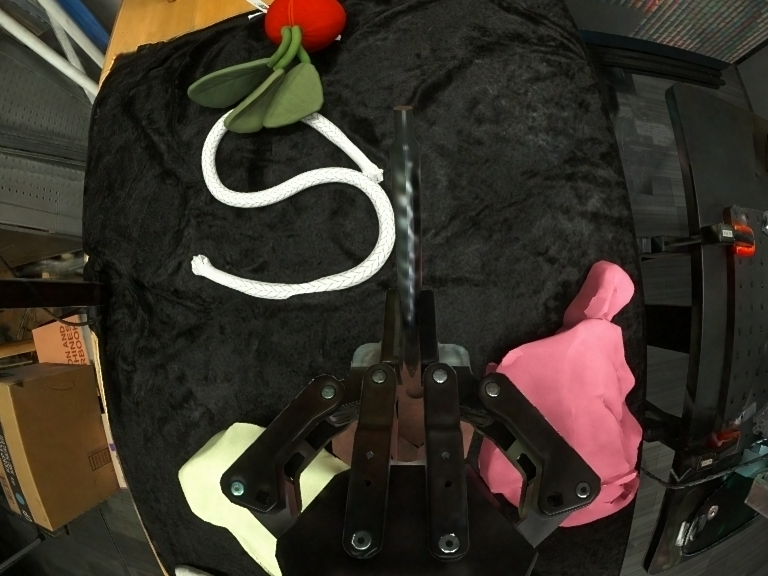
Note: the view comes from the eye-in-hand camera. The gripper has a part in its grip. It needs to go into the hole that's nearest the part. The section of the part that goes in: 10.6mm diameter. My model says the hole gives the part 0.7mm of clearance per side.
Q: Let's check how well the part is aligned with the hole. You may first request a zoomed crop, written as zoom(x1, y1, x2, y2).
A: zoom(360, 320, 470, 430)
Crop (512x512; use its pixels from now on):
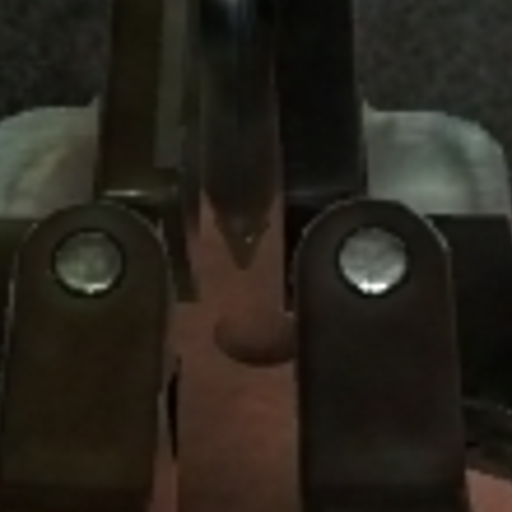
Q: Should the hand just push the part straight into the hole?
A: Not yet. Swing the part's tail end 4° right and 21° farther from the camera, pivoting on its leading end. Move the part 3.1 mm right and 4.1 mm farther from the camera. Then push it straight in.
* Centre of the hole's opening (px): (259, 337)
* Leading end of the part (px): (243, 262)
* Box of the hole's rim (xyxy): [212, 308, 307, 367]
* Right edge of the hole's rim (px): (306, 341)
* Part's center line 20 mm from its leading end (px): (241, 165)
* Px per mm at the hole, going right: 7.8
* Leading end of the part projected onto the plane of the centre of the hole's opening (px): (233, 354)
